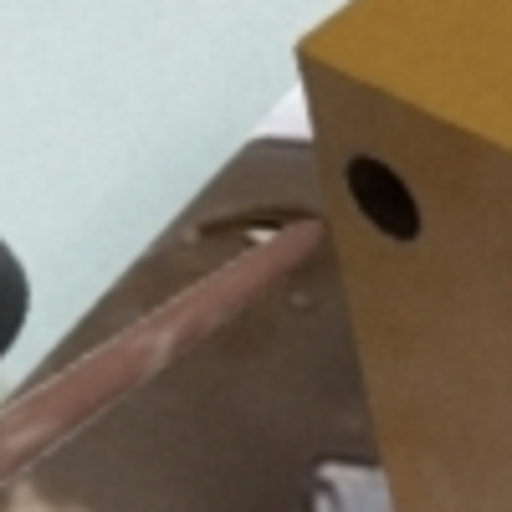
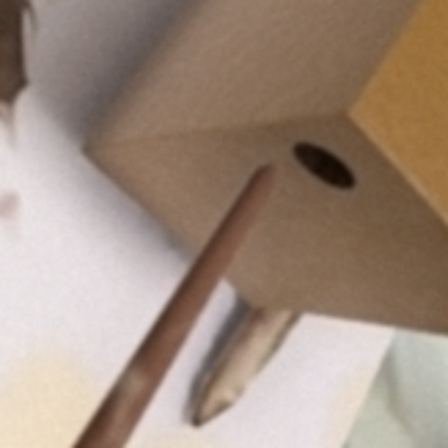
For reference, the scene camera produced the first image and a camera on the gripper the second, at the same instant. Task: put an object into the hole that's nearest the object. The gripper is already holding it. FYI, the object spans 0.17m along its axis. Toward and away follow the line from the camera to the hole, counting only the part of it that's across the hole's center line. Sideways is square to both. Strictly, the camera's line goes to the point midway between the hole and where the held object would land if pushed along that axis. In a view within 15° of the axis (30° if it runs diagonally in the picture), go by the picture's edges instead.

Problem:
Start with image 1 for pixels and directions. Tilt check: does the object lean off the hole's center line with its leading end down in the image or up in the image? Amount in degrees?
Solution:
down, 2°

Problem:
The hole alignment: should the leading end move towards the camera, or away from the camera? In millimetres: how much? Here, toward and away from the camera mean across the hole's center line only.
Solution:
towards, 5 mm

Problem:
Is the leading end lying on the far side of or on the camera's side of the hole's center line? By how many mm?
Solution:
far side, 5 mm

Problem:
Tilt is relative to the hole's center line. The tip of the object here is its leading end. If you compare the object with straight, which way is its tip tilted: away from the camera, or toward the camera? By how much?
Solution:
Away from the camera, 3 degrees
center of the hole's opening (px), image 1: (383, 198)
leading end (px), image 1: (319, 227)
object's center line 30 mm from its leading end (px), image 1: (61, 405)
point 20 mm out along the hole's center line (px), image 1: (212, 328)
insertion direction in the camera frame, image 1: [0.68, -0.53, 0.51]
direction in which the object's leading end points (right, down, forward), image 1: [0.67, -0.48, 0.57]
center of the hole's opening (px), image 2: (324, 166)
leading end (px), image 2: (270, 166)
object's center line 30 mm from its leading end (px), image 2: (136, 385)
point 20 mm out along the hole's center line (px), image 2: (232, 304)
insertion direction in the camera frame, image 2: [0.57, -0.82, 0.07]
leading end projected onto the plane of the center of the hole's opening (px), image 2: (287, 142)
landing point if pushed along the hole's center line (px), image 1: (350, 203)
